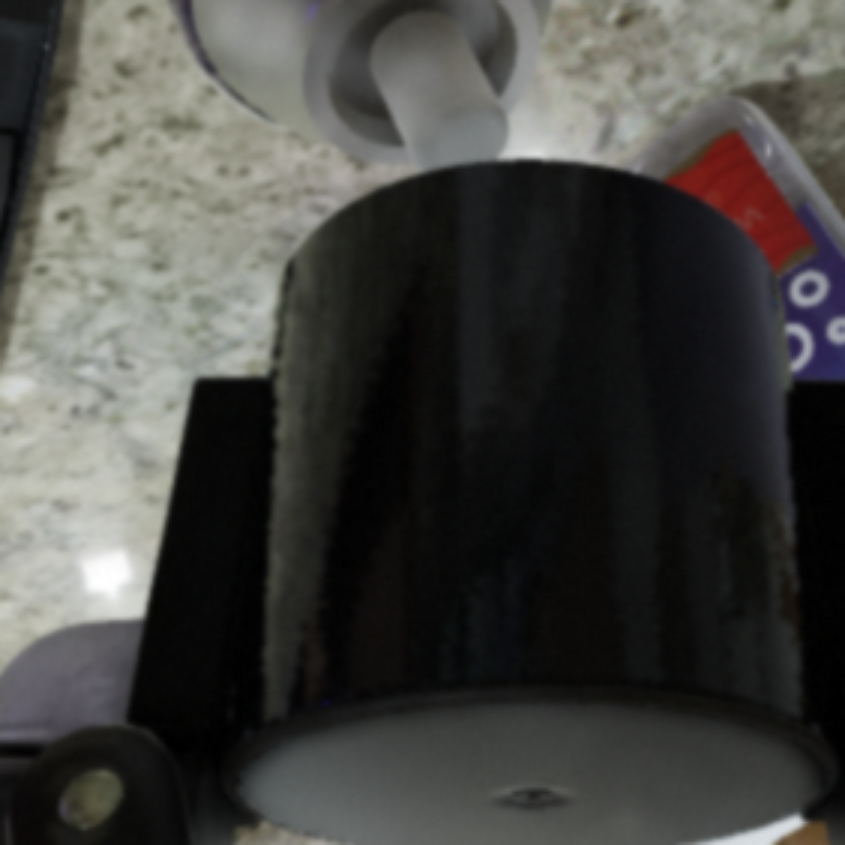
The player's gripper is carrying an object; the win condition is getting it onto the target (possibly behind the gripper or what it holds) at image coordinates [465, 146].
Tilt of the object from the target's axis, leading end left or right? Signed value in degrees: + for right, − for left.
21.1
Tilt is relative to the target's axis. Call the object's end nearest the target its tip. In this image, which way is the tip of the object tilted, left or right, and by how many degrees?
Right, 21.1 degrees
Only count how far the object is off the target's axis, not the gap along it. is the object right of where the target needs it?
no
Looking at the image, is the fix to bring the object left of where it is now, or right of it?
The fix is to bring it right.
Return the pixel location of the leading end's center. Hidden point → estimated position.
[530, 338]
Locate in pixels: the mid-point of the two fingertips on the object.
[527, 416]
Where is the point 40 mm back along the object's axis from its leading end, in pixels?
[532, 710]
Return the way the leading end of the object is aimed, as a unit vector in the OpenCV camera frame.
[-0.02, -0.86, 0.50]
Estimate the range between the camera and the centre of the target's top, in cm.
14.3 cm
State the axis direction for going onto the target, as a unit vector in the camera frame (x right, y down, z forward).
[-0.39, -0.79, 0.47]
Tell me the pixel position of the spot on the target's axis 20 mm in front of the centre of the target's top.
[529, 271]
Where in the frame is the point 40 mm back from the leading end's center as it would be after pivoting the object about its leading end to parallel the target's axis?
[700, 675]
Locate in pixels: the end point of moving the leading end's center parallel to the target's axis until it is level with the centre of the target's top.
[439, 156]
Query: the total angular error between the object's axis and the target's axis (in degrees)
21.7°
